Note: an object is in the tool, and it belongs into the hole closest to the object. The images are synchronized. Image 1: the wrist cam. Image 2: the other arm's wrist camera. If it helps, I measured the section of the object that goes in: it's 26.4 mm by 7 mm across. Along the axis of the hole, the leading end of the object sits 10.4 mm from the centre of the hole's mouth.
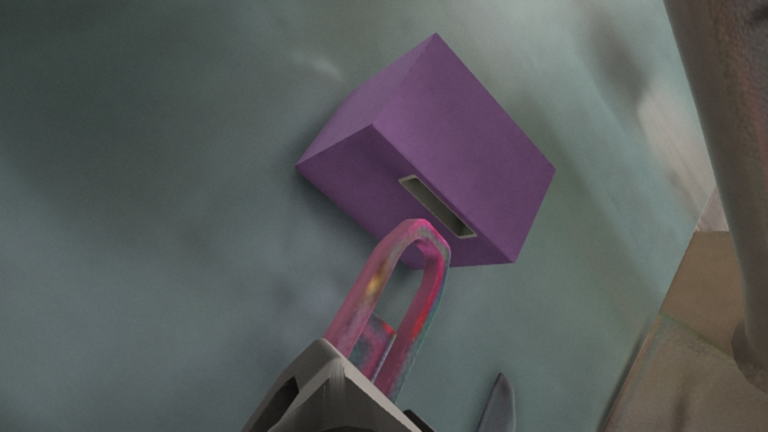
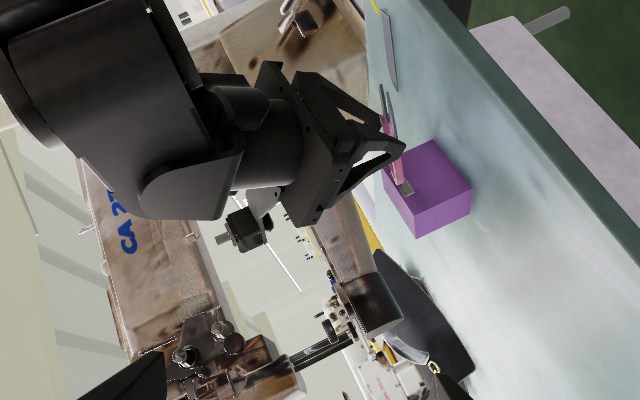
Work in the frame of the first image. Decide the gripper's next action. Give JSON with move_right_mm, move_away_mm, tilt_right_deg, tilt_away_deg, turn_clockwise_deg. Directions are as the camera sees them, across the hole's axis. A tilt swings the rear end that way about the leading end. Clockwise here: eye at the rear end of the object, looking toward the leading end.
{"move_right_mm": -1.5, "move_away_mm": 3.4, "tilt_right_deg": -2, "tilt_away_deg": 1, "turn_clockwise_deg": -10}

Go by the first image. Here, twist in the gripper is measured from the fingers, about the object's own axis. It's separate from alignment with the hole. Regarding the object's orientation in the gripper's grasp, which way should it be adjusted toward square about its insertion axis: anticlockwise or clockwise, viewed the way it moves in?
Anticlockwise

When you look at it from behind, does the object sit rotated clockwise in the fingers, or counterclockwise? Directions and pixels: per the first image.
clockwise
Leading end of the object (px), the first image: x=430, y=232
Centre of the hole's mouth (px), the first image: x=438, y=208
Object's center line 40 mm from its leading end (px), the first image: x=369, y=352
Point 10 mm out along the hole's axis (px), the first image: x=424, y=233
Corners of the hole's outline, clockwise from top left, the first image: x=400, y=182, x=416, y=177, x=475, y=234, x=457, y=236
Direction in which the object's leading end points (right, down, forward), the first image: [0.45, -0.78, 0.44]
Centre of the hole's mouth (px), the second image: x=402, y=182
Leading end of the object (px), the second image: x=397, y=177
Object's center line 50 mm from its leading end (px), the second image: x=391, y=140
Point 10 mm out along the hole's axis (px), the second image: x=401, y=176
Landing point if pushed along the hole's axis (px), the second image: x=398, y=184
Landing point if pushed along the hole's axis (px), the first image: x=445, y=206
